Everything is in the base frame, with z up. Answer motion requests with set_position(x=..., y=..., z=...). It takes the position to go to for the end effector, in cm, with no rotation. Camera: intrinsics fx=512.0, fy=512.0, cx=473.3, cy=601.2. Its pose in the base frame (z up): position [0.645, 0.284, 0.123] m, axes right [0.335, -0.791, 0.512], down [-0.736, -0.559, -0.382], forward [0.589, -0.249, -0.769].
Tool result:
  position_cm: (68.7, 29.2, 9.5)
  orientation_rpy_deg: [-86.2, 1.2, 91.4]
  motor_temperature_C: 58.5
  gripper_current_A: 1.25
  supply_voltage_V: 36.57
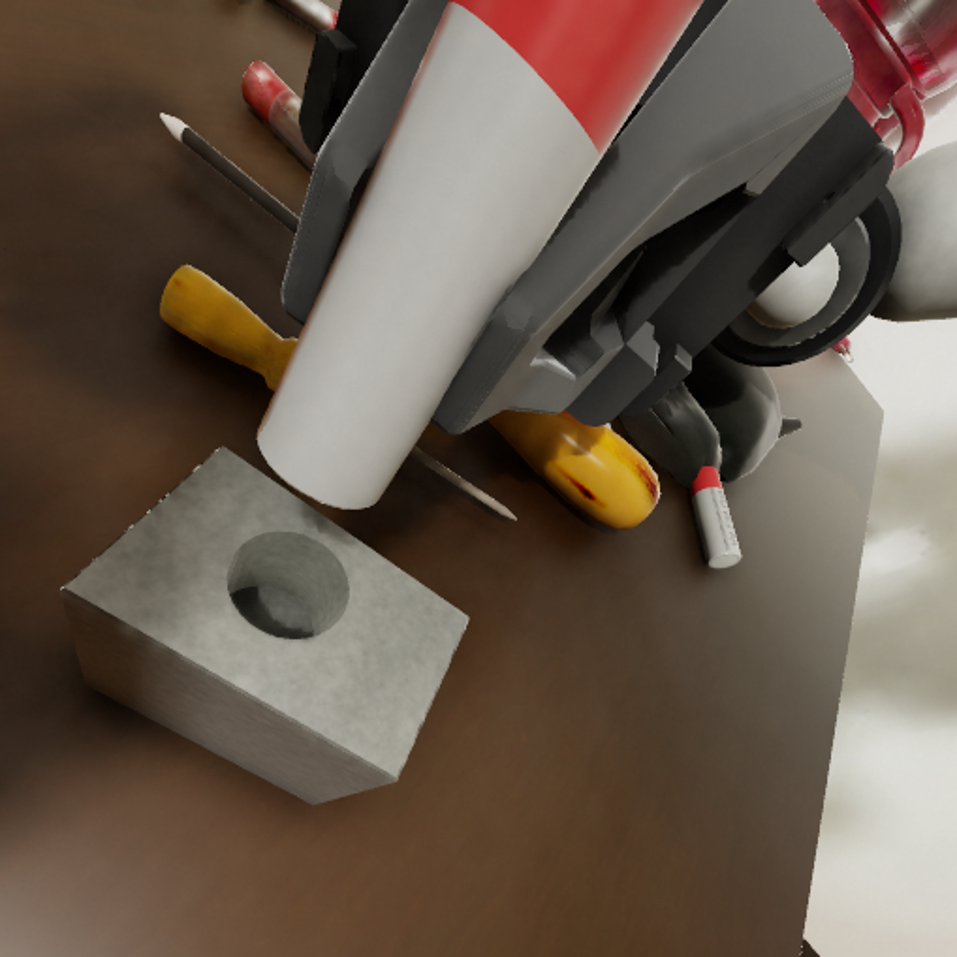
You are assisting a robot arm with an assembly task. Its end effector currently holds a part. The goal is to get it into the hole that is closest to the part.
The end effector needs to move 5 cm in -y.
set_position(x=68.7, y=24.2, z=9.5)
